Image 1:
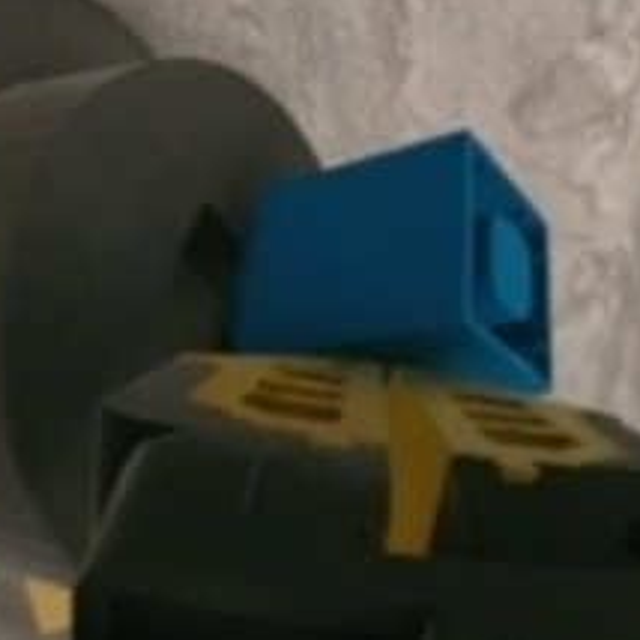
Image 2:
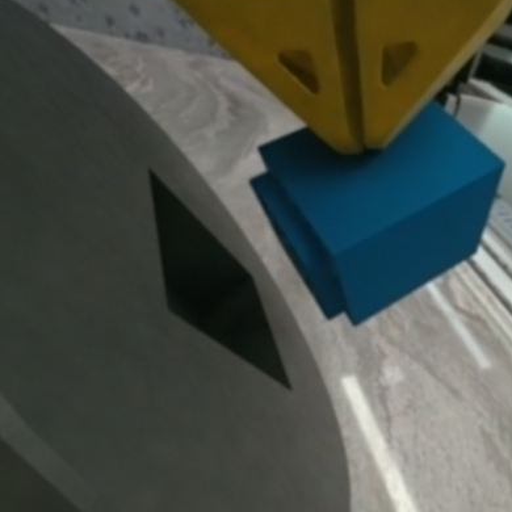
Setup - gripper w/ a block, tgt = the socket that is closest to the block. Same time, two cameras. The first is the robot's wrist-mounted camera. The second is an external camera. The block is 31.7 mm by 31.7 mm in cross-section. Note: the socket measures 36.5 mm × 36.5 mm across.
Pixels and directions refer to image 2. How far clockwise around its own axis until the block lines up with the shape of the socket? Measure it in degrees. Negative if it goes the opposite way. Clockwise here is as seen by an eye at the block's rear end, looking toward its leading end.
+9

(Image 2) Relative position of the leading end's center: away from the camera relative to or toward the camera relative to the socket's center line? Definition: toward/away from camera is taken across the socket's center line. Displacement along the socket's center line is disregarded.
away

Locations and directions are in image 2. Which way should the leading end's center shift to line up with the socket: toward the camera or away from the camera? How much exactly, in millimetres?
toward, 5.0 mm

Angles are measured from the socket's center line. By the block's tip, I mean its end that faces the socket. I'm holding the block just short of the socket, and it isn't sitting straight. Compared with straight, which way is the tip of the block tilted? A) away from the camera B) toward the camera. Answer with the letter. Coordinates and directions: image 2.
B

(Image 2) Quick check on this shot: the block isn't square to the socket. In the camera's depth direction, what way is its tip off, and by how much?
Toward the camera, 9°
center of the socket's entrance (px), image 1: (222, 339)
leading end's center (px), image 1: (282, 312)
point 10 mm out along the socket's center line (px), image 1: (267, 340)
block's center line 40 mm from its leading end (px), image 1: (496, 268)
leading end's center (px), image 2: (290, 255)
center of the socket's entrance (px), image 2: (225, 286)
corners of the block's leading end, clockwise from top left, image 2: (243, 173), (303, 266), (330, 326), (282, 248)
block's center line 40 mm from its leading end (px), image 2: (438, 179)
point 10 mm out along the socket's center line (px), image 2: (270, 262)
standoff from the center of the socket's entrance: 13.5 mm
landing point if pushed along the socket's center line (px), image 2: (233, 286)
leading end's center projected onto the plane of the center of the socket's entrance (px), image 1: (220, 311)
